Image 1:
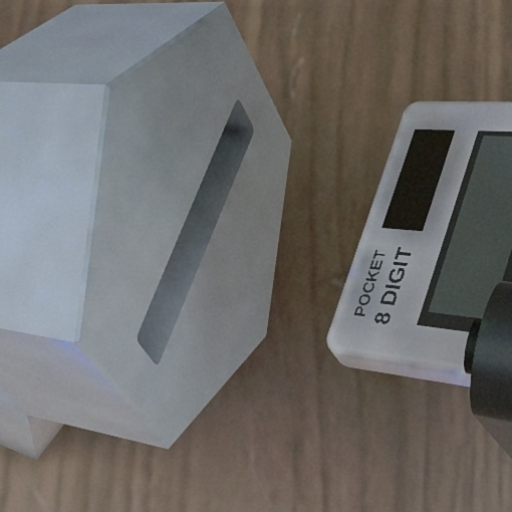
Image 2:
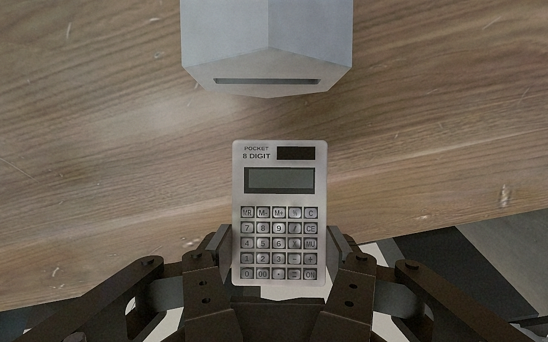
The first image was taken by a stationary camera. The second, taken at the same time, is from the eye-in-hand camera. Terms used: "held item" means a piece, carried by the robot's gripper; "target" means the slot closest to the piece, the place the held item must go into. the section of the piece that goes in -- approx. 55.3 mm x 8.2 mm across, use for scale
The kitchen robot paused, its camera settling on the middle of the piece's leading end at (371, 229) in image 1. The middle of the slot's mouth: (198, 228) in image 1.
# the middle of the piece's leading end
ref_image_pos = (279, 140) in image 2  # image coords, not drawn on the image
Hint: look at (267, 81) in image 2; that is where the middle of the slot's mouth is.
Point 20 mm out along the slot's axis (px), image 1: (290, 238)
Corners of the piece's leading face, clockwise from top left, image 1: (405, 100), (417, 123), (335, 364), (321, 346)
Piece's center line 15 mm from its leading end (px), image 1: (449, 235)
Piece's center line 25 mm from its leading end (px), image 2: (279, 182)
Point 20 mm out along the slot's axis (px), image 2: (267, 117)
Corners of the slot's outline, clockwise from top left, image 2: (212, 78), (321, 78), (317, 84), (216, 83)
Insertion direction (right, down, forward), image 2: [0.00, -1.00, -0.08]
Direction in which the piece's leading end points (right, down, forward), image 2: [0.01, -1.00, -0.01]
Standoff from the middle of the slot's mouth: 32 mm
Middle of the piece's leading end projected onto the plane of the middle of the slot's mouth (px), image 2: (279, 84)
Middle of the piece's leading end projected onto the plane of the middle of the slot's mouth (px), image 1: (219, 214)
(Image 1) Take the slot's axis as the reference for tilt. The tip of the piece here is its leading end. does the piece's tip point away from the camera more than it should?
yes
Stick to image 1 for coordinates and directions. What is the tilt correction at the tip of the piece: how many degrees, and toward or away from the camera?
4° toward the camera
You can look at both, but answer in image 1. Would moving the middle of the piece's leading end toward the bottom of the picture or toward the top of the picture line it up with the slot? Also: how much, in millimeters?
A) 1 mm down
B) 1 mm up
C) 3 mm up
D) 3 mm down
D
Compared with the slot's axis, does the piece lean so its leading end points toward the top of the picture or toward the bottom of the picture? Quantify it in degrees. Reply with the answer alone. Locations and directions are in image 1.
1 degree down
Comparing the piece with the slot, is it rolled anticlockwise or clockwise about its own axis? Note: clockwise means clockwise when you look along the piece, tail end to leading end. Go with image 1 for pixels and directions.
Anticlockwise
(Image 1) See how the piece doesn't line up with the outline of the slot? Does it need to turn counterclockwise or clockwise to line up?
clockwise
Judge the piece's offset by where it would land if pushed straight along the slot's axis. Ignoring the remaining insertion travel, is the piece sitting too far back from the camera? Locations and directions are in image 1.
Yes.
